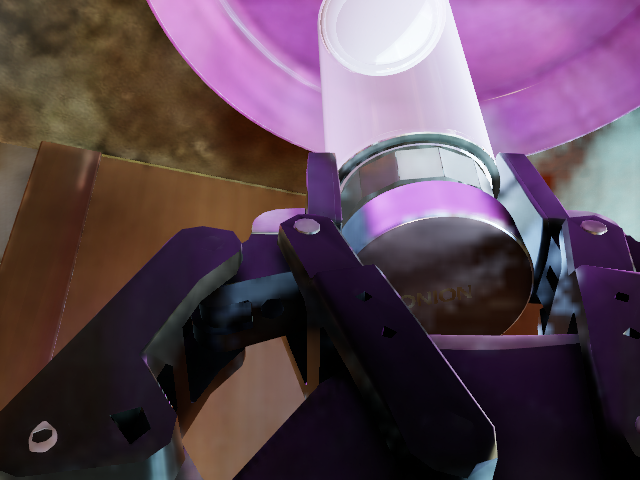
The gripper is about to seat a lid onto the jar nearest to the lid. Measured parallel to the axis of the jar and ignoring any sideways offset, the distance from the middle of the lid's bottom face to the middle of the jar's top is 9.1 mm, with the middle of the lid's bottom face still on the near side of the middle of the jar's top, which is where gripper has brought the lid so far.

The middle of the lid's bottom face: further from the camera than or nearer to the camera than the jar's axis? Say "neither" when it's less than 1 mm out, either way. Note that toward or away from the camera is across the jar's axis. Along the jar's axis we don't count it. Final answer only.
neither
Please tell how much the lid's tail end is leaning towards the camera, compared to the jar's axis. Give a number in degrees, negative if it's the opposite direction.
14.4
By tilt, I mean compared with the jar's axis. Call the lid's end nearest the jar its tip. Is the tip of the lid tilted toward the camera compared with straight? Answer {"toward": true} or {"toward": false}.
{"toward": false}
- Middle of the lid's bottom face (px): [424, 259]
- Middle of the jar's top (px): [419, 229]
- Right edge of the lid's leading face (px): [519, 240]
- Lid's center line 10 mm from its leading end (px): [432, 288]
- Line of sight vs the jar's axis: 52.2°
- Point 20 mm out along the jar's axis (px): [431, 300]
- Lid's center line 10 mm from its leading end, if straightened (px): [431, 295]
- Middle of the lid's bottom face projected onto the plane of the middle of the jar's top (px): [419, 229]
